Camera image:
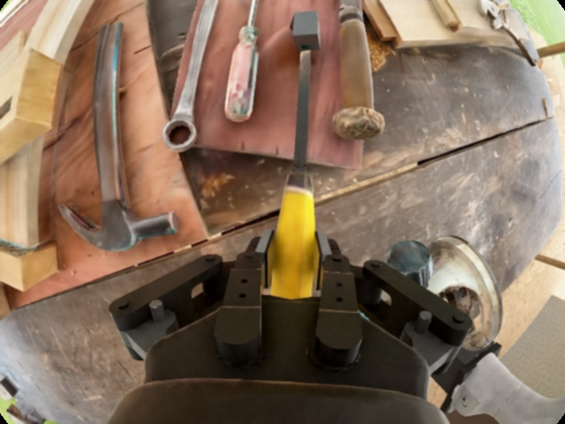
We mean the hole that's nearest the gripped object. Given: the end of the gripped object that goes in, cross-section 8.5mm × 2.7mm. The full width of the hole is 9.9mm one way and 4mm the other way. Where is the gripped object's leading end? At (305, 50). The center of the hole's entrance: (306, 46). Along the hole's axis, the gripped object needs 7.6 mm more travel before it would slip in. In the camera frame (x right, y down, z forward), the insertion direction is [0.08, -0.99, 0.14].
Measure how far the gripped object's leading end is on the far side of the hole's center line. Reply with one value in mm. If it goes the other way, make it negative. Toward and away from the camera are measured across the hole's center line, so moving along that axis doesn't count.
-1.5
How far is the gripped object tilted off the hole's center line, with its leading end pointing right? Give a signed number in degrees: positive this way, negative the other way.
0
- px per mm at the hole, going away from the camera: 0.8
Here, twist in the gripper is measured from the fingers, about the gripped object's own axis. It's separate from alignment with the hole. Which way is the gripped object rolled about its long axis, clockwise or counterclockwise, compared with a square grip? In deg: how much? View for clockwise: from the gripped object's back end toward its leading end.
Can't tell exactly from this view: probably between 2° counterclockwise and 37° counterclockwise. A closer look or another angle would help.
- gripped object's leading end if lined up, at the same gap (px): (305, 52)
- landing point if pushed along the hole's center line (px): (305, 45)
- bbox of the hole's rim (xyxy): [300, 44, 311, 48]
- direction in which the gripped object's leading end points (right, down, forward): [0.07, -0.99, 0.12]
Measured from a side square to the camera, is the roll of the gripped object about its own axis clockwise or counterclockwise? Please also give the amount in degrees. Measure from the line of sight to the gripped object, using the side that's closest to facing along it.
Hard to tell from this view: somewhere between 7° counterclockwise and 43° counterclockwise. A closer look or another angle would help.
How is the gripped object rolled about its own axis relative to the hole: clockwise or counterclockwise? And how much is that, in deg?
Can't tell exactly from this view: probably between 2° clockwise and 34° counterclockwise. A closer look or another angle would help.
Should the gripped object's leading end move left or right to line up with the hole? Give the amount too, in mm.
0.2 mm right
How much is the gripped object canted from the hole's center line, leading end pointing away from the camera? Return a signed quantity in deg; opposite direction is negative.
-1
